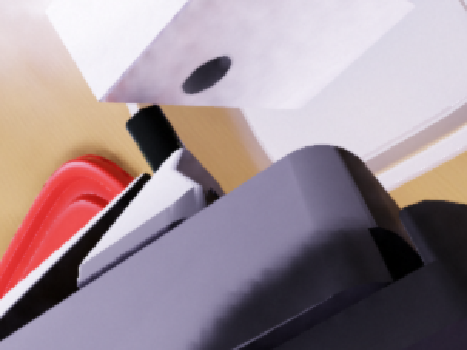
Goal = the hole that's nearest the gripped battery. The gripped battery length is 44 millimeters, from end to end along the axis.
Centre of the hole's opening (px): (207, 75)
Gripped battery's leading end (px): (139, 111)
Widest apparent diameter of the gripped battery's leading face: 38 px
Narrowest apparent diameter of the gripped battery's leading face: 11 px
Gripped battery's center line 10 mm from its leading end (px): (159, 143)
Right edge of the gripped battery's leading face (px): (155, 100)
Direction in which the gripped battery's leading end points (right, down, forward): [-0.50, -0.80, 0.32]
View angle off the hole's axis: 66°
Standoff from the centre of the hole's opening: 1.1 mm
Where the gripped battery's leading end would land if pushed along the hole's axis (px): (137, 108)
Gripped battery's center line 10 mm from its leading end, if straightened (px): (158, 142)
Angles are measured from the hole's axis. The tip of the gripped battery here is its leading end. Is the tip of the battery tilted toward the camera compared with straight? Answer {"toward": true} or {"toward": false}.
{"toward": true}
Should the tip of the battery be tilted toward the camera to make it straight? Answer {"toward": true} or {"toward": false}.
{"toward": false}
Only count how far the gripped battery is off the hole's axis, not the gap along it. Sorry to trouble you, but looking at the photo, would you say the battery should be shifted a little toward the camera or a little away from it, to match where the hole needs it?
away
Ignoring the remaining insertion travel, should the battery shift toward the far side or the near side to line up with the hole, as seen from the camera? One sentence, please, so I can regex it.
It should shift toward the far side.
